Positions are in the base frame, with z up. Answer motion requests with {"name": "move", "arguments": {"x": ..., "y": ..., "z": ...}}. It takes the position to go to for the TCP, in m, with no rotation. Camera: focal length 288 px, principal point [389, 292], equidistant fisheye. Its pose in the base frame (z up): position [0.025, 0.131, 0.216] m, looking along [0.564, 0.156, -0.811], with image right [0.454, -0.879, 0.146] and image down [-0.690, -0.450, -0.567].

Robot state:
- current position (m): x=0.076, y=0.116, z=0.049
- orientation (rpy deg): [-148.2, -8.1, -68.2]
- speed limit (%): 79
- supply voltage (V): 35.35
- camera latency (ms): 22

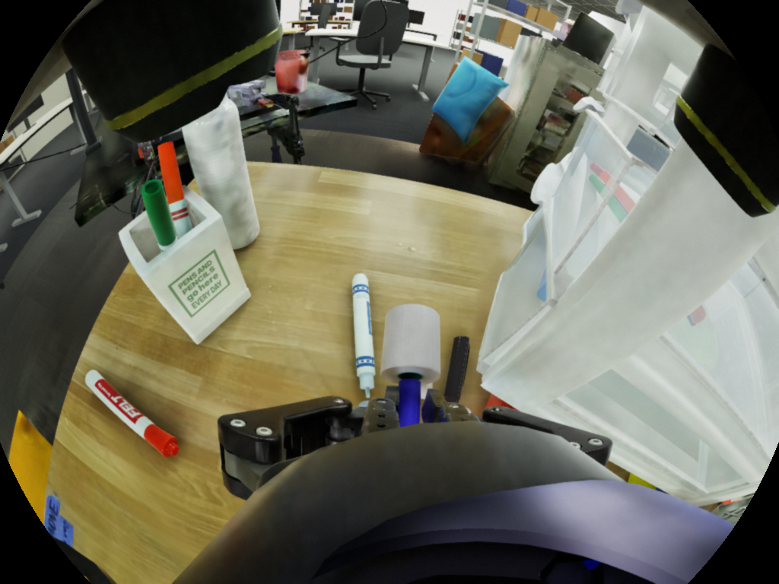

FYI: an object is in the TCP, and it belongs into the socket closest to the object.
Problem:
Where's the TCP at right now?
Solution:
x=0.076, y=0.116, z=0.049
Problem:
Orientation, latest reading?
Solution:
[-148.2, -8.1, -68.2]
